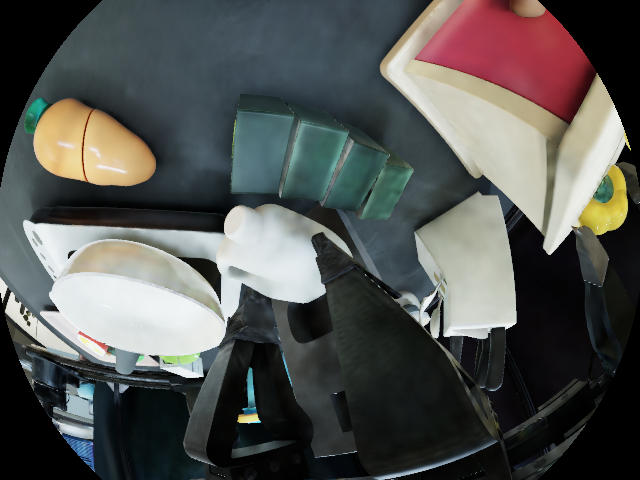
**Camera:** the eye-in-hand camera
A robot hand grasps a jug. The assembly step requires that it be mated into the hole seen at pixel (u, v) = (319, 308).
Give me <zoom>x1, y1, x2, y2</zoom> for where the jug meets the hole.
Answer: <zoom>150, 160, 410, 420</zoom>
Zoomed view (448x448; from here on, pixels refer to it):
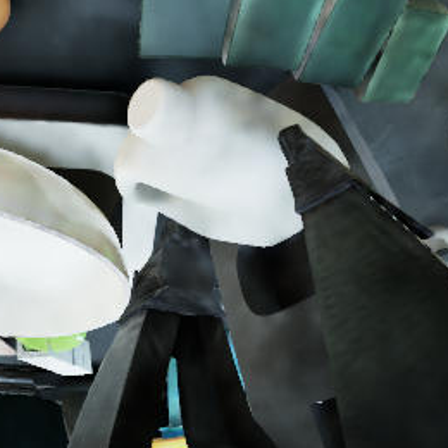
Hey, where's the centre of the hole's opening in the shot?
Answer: (291, 256)
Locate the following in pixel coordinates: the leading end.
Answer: (292, 190)
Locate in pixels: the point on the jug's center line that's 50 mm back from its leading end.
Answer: (187, 149)
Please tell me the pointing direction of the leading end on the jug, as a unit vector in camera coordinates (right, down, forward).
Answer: [0.48, 0.29, 0.83]
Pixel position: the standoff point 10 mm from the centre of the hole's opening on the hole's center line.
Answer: (273, 250)
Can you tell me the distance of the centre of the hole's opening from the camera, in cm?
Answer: 12.5 cm
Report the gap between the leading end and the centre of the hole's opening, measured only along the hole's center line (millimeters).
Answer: 3.4 mm
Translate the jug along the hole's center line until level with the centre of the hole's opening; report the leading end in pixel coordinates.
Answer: (298, 193)
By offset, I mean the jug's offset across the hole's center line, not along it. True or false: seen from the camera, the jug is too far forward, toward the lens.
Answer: False
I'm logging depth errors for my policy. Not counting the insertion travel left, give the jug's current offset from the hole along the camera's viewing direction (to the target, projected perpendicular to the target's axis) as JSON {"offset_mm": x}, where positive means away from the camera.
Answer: {"offset_mm": 8.2}
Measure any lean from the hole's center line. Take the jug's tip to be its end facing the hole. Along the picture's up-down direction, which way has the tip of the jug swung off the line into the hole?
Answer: Upward
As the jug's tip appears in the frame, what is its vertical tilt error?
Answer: Tip tilted up
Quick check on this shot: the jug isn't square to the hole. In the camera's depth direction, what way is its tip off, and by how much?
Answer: Away from the camera, 9°
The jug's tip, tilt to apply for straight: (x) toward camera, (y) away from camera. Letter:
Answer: x
